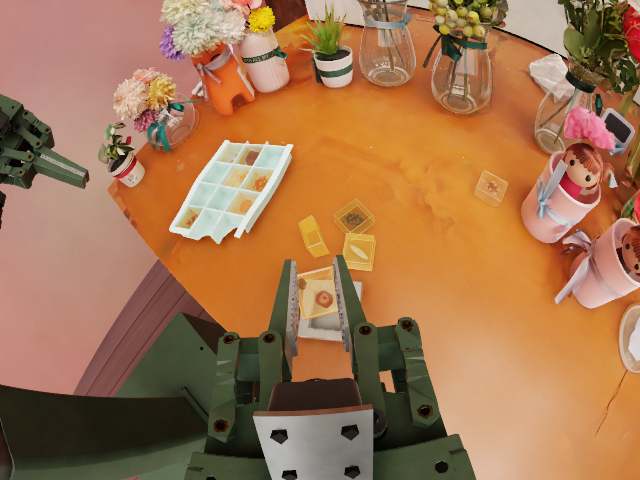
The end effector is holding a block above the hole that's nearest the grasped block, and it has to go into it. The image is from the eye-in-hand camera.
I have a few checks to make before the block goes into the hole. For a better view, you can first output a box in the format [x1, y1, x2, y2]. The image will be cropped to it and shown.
[270, 240, 370, 340]
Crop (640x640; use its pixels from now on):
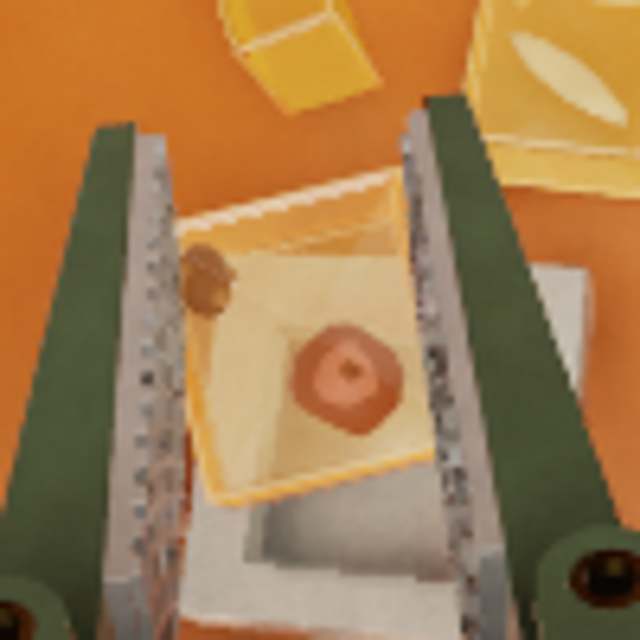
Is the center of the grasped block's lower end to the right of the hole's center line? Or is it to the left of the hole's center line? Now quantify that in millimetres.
0.5 mm left
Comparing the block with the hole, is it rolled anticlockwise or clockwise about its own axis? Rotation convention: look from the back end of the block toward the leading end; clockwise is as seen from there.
anticlockwise
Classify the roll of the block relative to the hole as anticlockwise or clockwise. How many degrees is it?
20° anticlockwise
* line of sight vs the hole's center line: 14°
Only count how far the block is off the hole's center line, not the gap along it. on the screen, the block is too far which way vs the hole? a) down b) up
b
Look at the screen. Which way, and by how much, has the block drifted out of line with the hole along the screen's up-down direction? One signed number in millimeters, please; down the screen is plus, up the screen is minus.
-3.7 mm
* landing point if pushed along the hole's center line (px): x=367, y=424
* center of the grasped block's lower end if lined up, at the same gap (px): x=316, y=391
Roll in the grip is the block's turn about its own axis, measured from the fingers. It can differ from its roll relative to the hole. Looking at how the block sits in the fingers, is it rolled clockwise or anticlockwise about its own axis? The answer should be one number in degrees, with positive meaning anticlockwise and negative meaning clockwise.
9
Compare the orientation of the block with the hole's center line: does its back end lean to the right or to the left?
right
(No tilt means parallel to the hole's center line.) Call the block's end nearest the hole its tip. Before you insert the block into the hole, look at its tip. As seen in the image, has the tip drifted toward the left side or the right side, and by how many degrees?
The left side, 9 degrees
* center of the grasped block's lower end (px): x=312, y=360
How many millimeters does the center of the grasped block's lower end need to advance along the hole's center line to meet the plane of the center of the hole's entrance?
Hard to tell when looking along the axis: about 28 to 53 mm. A side view would settle it.
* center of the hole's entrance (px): x=371, y=450
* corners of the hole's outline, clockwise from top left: x=272, y=323, x=499, y=336, x=476, y=584, x=242, y=563
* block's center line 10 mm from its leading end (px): x=308, y=342
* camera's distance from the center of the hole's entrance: 24.2 cm
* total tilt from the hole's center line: 9°
